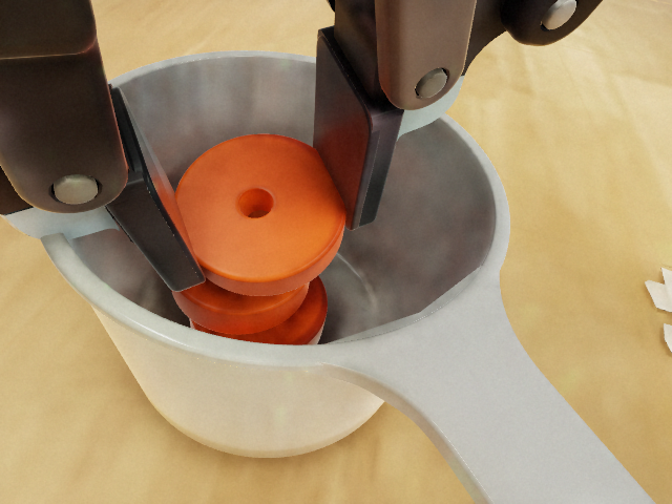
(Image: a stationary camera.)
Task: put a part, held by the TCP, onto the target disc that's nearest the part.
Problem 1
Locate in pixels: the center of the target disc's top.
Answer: (242, 252)

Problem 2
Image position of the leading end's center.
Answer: (264, 222)

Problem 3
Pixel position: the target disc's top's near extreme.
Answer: (238, 313)

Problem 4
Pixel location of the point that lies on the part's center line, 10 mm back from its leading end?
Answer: (261, 200)

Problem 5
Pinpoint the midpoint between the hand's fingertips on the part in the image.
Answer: (264, 219)

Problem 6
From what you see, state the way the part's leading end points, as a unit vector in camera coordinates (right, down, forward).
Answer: [-0.06, 0.41, 0.91]

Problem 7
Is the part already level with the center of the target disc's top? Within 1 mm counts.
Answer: no

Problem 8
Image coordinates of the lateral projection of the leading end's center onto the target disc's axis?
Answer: (242, 215)

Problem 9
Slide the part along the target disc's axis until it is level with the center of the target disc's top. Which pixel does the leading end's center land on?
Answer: (262, 258)

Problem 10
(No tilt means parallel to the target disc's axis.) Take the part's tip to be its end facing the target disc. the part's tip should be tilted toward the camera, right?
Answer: yes

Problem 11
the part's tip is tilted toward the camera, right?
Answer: no

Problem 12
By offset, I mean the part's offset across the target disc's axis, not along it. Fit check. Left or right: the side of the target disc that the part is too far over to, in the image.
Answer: Right

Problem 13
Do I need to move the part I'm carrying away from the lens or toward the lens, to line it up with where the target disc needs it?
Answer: I need to move it away from the lens.

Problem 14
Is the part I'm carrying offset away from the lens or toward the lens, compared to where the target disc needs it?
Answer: It's offset toward the lens.

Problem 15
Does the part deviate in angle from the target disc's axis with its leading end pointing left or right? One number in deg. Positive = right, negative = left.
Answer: 7
